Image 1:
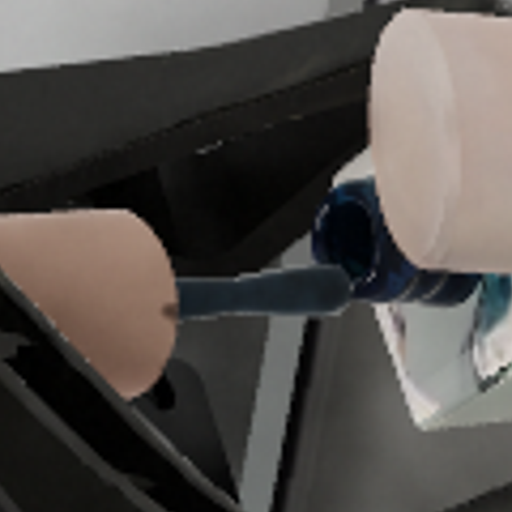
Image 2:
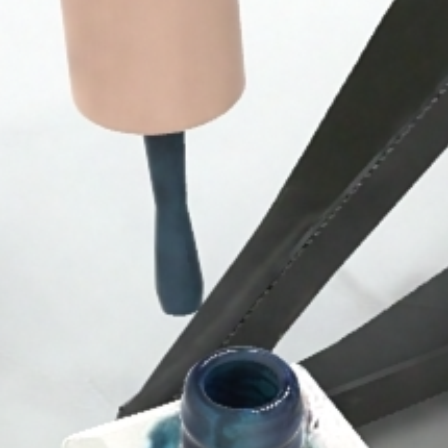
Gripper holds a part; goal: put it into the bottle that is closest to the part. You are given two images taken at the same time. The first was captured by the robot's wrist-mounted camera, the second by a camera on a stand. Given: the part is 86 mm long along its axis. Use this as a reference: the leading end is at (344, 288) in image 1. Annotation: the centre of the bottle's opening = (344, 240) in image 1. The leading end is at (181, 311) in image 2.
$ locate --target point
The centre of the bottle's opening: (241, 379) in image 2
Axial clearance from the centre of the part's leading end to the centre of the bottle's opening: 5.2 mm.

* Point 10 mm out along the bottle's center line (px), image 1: (260, 242)
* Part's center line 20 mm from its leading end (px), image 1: (168, 300)
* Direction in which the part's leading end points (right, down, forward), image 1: [0.76, -0.09, 0.65]
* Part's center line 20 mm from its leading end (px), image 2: (164, 137)
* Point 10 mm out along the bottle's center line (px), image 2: (242, 300)
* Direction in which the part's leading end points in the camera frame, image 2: [0.06, 0.79, 0.61]
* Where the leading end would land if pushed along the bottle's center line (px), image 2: (182, 351)
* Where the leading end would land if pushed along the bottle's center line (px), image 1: (387, 286)
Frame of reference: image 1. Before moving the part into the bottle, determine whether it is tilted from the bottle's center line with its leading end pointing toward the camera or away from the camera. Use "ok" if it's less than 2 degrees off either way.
Away
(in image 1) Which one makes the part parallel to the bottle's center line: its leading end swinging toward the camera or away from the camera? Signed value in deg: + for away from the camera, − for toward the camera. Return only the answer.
-3
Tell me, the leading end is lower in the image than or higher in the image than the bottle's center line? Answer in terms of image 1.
Lower
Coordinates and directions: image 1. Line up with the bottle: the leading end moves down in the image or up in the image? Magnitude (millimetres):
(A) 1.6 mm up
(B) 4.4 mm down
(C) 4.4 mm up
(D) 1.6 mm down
C
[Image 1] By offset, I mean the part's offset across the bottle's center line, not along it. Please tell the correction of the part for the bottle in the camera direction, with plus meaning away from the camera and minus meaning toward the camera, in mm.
+5.9 mm
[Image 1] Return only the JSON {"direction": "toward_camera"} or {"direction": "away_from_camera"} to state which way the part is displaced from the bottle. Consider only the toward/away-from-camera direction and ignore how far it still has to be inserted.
{"direction": "toward_camera"}
